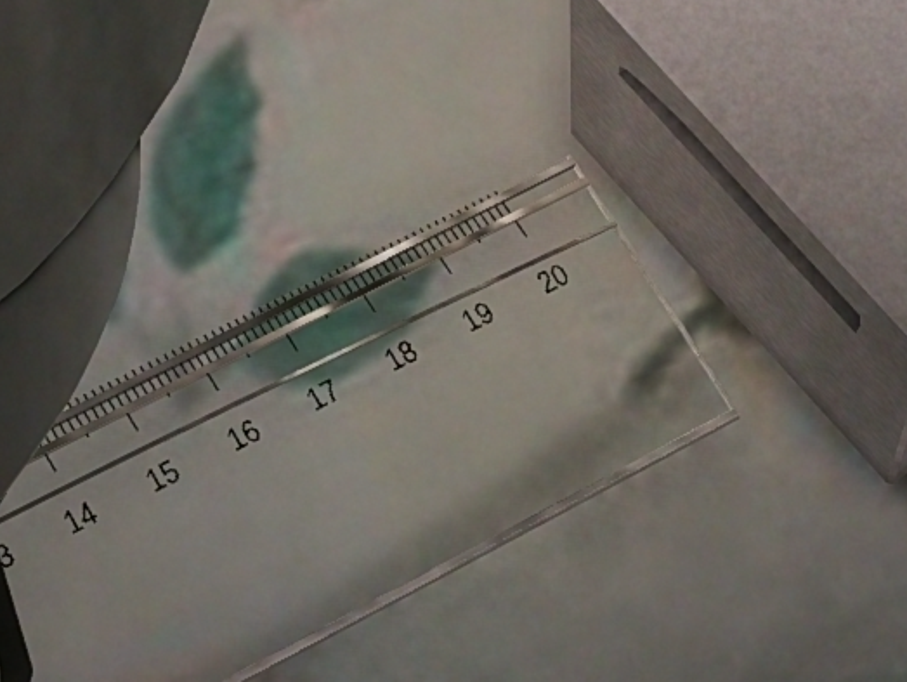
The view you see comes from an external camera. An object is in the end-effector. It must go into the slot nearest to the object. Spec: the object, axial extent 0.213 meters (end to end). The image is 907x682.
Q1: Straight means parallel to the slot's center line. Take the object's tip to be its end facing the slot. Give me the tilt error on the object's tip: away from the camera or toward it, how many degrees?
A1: Away from the camera, 5°

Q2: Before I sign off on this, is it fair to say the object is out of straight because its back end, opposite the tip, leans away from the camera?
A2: No

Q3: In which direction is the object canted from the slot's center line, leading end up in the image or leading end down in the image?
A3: Down

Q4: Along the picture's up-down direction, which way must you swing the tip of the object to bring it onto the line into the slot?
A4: Upward

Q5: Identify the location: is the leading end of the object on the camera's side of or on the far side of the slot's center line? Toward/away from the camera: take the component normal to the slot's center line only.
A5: Far side

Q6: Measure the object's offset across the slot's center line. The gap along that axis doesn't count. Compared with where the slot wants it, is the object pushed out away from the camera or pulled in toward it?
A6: Pushed out

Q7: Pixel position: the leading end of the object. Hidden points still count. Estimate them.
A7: (656, 282)

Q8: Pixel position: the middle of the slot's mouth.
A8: (737, 192)

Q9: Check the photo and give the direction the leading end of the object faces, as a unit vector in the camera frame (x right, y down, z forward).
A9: [0.85, -0.43, 0.32]

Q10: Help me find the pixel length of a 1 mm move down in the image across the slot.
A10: 8.9

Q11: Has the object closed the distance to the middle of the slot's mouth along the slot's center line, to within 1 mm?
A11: No

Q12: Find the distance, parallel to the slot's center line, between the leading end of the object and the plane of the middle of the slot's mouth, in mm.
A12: 12.2 mm

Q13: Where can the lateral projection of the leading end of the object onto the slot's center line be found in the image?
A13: (655, 257)

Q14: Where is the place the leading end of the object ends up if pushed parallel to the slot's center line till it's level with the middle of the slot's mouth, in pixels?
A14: (737, 218)
